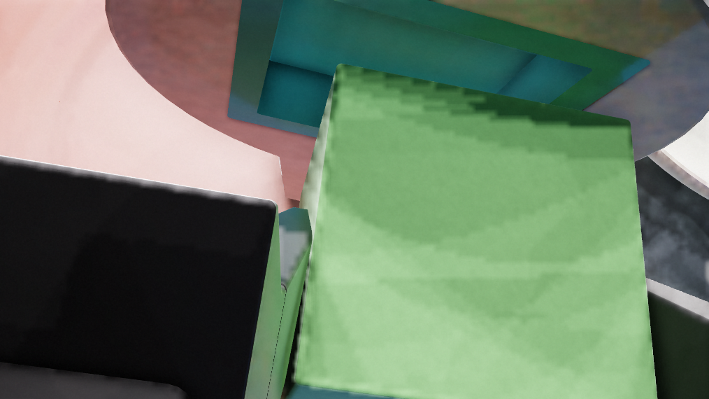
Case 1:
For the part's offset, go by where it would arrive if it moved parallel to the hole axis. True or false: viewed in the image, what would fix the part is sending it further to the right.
False
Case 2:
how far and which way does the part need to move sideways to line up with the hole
9.7 mm left
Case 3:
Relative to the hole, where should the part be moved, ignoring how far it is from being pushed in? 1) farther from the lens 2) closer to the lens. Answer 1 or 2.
2
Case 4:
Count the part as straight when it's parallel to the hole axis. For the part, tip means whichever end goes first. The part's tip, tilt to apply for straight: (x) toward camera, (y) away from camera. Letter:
x
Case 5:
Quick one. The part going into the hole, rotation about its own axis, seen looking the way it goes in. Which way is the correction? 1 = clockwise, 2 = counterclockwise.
1
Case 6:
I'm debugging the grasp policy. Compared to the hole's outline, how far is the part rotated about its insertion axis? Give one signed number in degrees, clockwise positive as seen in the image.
-3°
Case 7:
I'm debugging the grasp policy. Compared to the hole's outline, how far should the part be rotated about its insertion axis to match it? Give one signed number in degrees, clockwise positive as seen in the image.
3°
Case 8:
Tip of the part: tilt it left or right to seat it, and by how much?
Right by 3°
